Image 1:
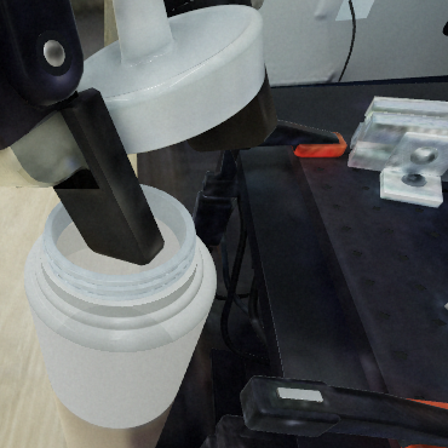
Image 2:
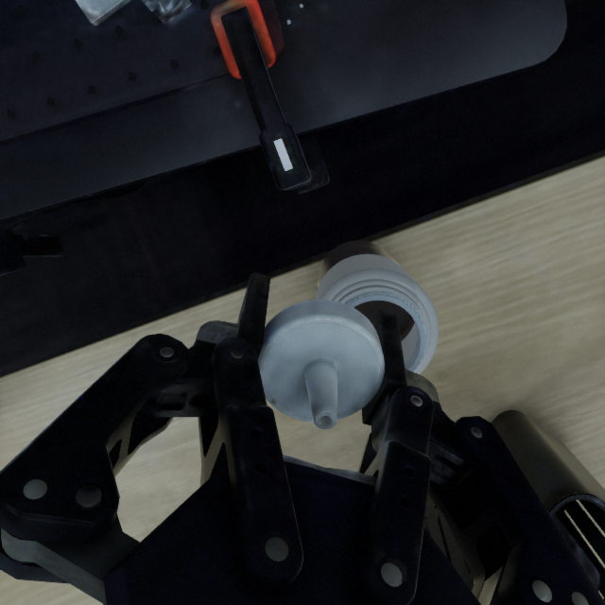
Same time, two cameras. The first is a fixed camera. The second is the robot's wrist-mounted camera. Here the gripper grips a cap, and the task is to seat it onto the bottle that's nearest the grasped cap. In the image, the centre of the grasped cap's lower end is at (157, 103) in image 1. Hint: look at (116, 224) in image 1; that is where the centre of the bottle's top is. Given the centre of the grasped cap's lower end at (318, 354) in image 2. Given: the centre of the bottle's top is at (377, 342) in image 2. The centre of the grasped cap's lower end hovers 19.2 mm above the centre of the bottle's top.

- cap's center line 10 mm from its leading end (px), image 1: (148, 55)
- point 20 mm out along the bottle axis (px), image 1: (119, 144)
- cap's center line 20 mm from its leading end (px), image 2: (322, 391)
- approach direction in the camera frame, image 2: [0.05, -0.19, 0.98]
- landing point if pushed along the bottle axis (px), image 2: (320, 339)
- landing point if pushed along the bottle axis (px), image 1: (149, 177)
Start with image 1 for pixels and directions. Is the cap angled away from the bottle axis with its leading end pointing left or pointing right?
right
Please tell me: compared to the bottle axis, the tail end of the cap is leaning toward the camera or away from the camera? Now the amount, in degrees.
0°
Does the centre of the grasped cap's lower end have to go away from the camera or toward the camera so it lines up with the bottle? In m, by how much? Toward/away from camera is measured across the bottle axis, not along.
0.019 m toward
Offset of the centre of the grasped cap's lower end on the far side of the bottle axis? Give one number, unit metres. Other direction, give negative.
+0.019
